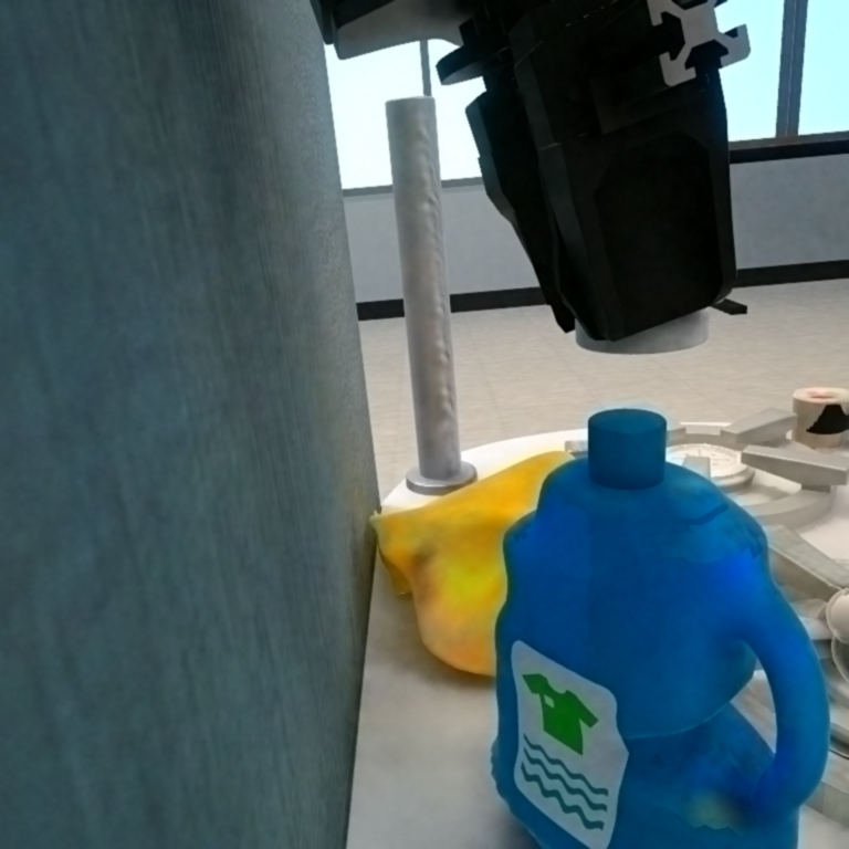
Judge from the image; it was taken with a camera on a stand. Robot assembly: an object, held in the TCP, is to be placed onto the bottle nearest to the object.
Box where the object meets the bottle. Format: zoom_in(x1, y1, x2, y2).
zoom_in(560, 260, 800, 500)
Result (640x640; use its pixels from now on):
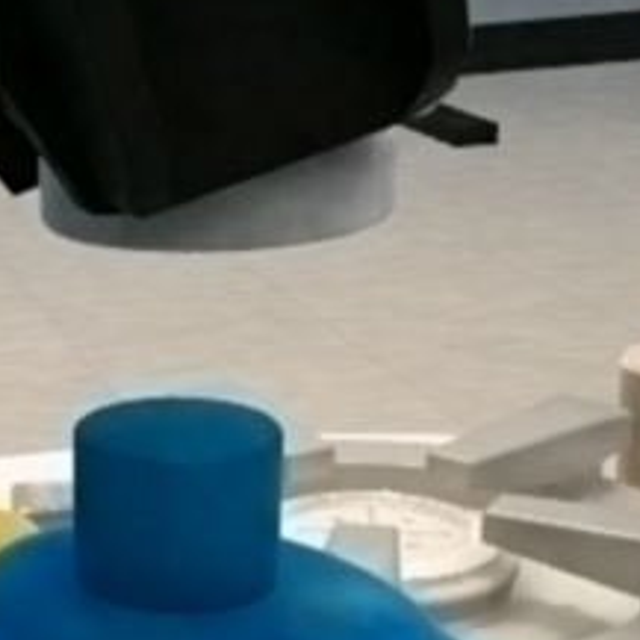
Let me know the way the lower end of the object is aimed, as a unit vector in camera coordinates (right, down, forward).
[0.10, 0.95, 0.31]
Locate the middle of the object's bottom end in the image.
(214, 214)
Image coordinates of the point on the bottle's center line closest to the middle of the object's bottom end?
(177, 218)
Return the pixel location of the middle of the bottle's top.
(176, 425)
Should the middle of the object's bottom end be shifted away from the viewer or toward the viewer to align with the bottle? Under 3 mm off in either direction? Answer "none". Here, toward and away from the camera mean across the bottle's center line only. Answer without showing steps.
none
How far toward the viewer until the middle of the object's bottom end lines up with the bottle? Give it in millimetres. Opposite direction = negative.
0.8
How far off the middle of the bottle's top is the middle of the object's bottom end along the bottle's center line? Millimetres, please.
16.0 mm
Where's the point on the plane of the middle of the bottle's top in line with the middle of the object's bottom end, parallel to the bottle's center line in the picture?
(212, 422)
